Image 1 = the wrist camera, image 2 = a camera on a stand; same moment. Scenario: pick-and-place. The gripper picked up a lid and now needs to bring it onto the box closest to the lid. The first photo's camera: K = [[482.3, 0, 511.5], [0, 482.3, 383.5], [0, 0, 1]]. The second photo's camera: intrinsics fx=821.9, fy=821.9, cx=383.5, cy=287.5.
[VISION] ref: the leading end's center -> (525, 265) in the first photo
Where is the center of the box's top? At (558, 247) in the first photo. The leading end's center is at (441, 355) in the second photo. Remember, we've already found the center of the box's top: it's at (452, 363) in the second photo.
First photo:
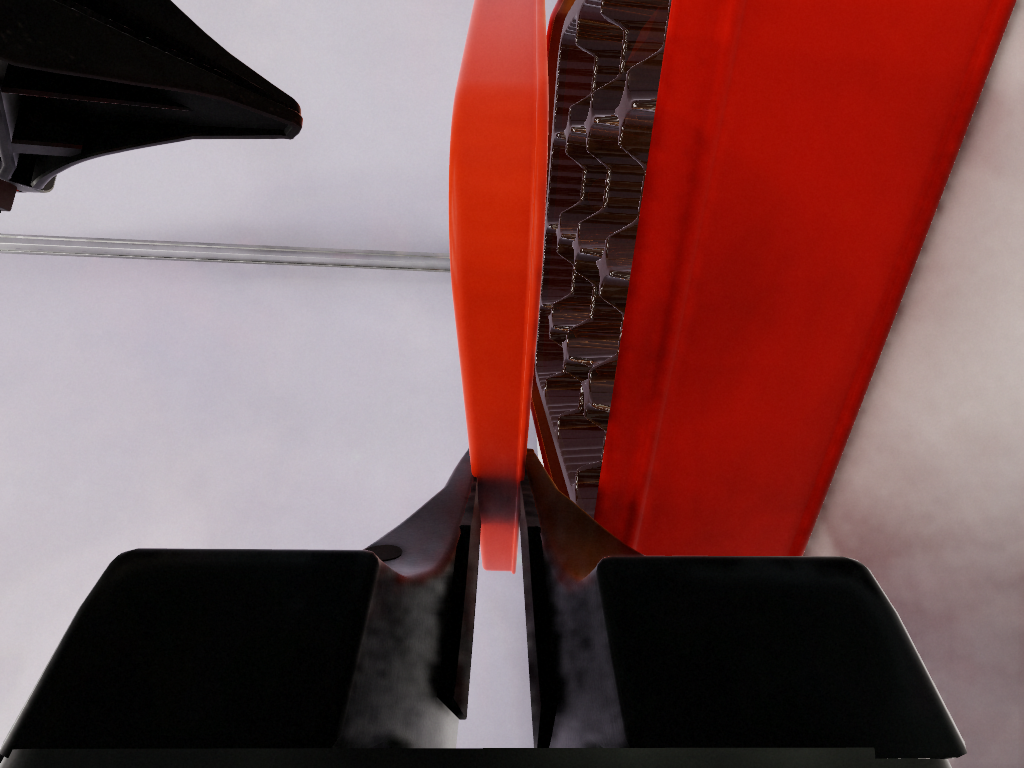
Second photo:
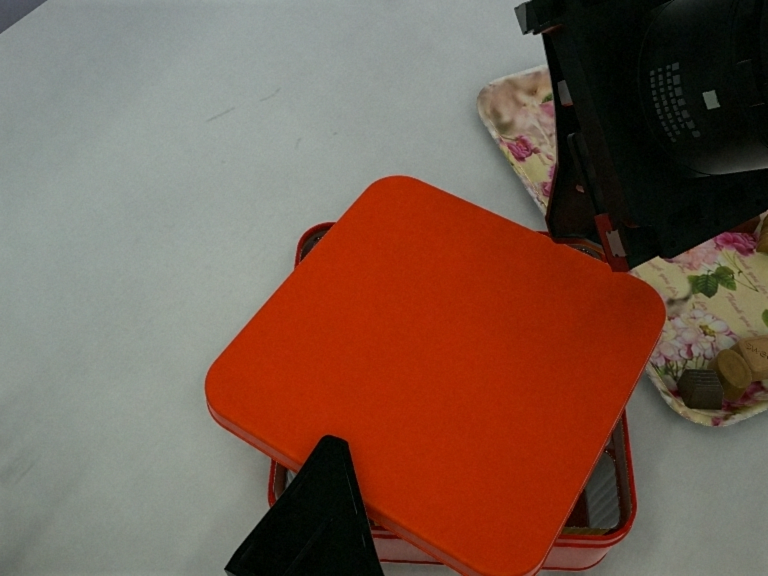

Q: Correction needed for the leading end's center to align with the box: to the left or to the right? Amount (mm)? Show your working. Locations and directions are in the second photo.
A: Leading end at (441, 355), box at (452, 363)
Gap along the axis ≈ 12.4 mm
Pushed straight on, it lands at (439, 365)
Its miss has a component of 12.5 px to the left
Scale that way ≈ 1.86 px/mm
Offset = 12.5 / 1.86 = 6.7 mm
Final answer: right, 6.7 mm
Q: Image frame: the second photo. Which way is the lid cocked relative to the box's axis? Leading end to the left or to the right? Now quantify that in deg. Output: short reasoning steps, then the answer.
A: Leading end at (441, 355)
10 mm back along its center line: (442, 345)
If it were straight, that would be at (442, 346)
The difference has a component of 0.7 px to the left
At about 1.94 px/mm, that's 0.7 / 1.94 = 0.4 mm
Its tail end leans asin(0.4 / 10) = 2° that way, so its leading end points to the right
Final answer: right, 2 degrees
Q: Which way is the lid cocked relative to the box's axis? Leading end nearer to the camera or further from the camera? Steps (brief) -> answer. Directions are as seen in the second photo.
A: If it were straight, the lid would be seen about 27° from end-on
It's seen about 32° from end-on
Its tail end leans 32 - 27 = 5° further from the camera, so its leading end points nearer to the camera
Final answer: nearer
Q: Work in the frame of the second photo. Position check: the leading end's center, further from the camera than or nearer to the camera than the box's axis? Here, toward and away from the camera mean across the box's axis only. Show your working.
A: The second photo: leading end at (441, 355), box at (452, 363)
The first photo: leading end at (525, 265), box at (558, 247)
Let g be the gap along the axis, d the offset away from the second photo's camera, and s the offset to the right in the second photo
s ≈ -6.7 mm
In the second photo it looks 2.9 mm out along the axis: 0.46 g + 0.89 d + 0.01 s = 2.9
In the first photo it looks 12.1 mm out along the axis: 0.99 g + 0.16 d - 0.05 s = 12.1
Solving: g = 12.4 mm, d = -3.1 mm
Final answer: nearer
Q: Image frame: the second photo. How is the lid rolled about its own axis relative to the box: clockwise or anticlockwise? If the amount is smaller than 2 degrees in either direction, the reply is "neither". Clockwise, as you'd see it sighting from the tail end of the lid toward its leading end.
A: clockwise
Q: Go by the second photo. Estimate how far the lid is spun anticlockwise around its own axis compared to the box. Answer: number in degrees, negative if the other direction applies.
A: -30
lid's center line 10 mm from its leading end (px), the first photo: (499, 265)
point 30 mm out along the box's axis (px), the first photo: (480, 244)
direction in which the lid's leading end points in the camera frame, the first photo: [1.00, 0.03, 0.00]
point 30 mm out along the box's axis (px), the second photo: (457, 337)
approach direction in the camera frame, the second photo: [-0.02, 0.53, 0.85]
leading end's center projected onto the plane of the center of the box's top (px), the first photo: (557, 267)
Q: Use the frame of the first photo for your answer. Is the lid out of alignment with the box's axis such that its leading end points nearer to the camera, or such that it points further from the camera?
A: nearer
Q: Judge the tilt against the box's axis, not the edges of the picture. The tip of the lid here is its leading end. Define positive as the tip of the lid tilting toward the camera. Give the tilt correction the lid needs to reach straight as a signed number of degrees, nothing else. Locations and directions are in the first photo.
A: -5
